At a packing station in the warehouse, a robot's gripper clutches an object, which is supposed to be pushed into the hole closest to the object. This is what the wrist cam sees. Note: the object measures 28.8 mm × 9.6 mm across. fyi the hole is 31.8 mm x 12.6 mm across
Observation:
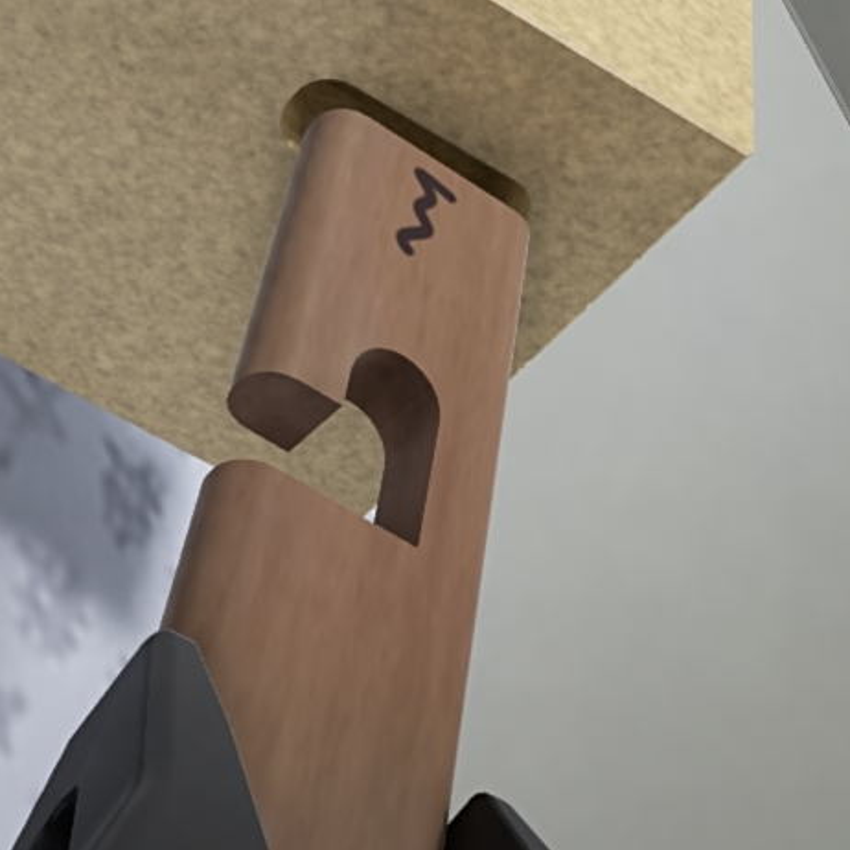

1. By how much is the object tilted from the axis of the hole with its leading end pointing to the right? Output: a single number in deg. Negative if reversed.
0
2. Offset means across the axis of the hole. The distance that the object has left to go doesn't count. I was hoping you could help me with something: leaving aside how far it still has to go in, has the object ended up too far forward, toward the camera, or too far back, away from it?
forward
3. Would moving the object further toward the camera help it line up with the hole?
No
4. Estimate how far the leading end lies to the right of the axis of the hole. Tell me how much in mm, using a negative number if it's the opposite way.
1.8
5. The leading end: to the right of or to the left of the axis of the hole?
Right
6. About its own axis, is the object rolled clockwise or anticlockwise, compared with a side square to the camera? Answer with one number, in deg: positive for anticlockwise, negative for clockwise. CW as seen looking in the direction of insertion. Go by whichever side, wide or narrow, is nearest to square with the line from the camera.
-27
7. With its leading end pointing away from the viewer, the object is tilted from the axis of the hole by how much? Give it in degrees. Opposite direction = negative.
-1
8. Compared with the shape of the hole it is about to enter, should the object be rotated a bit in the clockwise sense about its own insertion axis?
No
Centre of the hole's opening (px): [405, 166]
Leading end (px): [417, 188]
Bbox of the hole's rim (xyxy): [279, 78, 531, 249]
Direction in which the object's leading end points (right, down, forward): [0.17, -0.64, 0.75]
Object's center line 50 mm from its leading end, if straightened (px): [344, 539]
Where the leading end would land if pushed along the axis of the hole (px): [425, 150]
